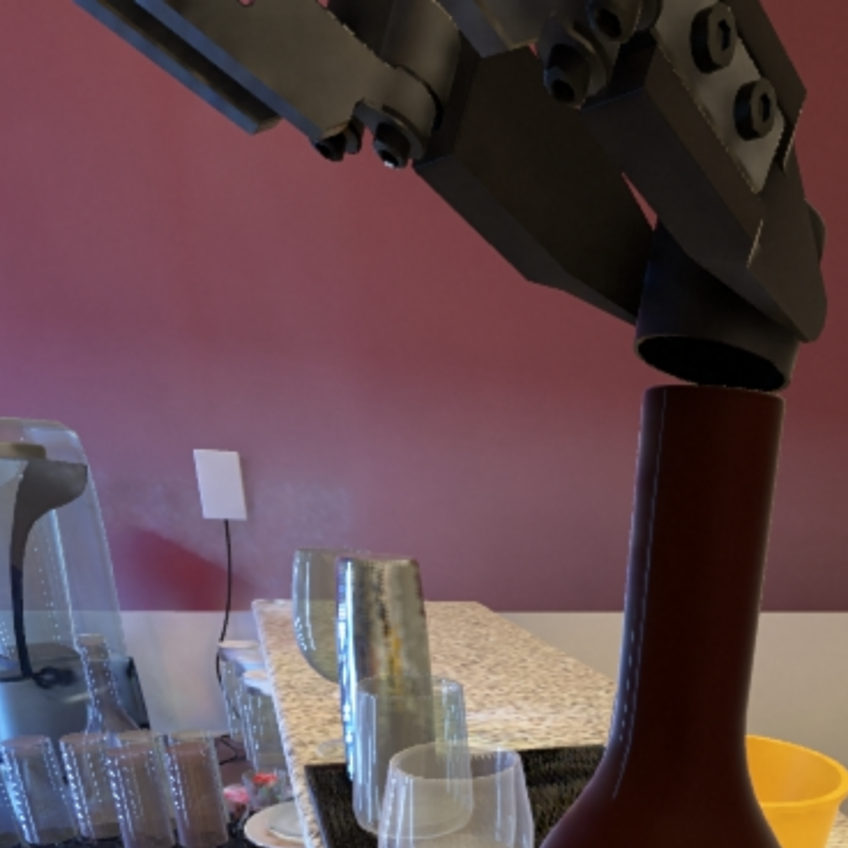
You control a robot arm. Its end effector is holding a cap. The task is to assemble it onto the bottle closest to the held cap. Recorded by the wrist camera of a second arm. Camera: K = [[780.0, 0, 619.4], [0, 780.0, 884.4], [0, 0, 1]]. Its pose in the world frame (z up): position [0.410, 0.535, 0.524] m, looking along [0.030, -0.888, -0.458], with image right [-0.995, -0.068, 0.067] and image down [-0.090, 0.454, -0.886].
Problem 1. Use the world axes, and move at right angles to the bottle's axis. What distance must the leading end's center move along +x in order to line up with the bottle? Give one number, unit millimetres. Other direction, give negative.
-1.2

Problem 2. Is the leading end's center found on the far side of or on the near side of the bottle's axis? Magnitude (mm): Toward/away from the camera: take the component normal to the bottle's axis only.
Hard to tell from this view: somewhere between 9.0 mm to the near side and 9.0 mm to the far side. I'd look again from closer, or from another side.

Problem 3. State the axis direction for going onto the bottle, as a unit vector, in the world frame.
[0.00, 0.00, -1.00]

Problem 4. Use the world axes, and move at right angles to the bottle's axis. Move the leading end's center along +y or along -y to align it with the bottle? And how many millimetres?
Hard to tell from this view: probably between 14.0 mm -y and 3.0 mm +y. A closer look or another angle would help.

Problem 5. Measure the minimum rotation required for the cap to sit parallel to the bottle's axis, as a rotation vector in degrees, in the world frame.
[-8, 8, 0]

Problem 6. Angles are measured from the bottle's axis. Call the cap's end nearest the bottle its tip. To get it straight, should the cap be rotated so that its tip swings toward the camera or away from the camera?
Away from the camera

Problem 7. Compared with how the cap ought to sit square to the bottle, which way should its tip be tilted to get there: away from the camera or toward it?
Away from the camera

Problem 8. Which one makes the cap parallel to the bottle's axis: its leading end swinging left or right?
right

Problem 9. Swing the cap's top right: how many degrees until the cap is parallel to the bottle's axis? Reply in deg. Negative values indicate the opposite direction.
-8

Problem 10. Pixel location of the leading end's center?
(711, 366)

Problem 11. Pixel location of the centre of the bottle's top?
(714, 393)

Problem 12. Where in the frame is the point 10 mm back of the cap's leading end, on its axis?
(724, 305)

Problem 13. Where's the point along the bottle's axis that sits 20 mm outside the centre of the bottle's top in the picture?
(727, 266)

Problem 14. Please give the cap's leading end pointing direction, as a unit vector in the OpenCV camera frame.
[-0.21, 0.92, 0.33]

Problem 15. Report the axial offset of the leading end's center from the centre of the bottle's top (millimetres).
4.2

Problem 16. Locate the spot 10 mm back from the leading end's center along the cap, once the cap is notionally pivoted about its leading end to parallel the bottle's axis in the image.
(717, 302)

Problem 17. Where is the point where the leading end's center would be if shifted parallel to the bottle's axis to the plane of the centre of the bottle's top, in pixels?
(708, 392)
